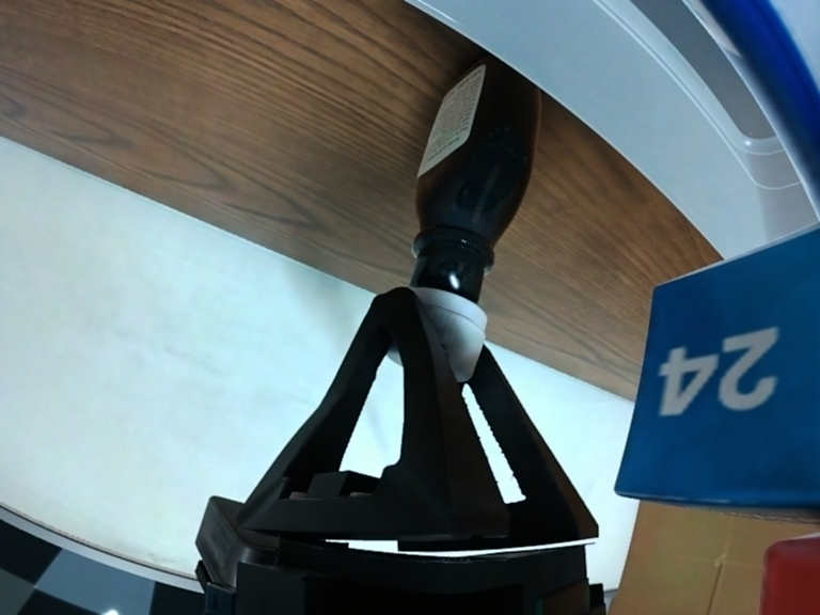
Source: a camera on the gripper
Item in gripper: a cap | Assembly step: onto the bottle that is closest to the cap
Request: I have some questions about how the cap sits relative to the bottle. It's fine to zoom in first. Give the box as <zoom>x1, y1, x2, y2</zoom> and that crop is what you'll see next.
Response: <zoom>360, 250, 510, 400</zoom>
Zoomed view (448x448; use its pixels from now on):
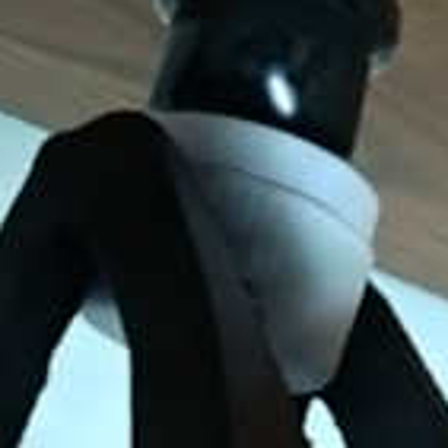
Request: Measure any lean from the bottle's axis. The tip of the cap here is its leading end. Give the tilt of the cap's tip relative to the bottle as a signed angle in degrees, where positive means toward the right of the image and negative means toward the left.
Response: +3.5°
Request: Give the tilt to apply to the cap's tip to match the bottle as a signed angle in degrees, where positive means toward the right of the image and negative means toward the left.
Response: -3.5°
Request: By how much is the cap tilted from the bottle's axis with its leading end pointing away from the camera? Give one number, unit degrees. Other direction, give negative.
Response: 1.6
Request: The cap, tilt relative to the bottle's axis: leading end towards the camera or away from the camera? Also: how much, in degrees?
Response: 1.6° away
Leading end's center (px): (254, 172)
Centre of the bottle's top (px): (247, 141)
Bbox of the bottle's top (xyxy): [144, 93, 350, 183]
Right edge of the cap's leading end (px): (378, 210)
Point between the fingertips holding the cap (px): (219, 205)
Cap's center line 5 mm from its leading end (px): (241, 213)
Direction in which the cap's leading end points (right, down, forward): [0.31, -0.89, 0.33]
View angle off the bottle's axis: 69.5°
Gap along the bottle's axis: 4 mm
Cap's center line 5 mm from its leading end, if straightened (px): (244, 214)
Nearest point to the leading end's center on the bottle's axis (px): (240, 170)
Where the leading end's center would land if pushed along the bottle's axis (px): (261, 143)
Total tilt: 3.9°
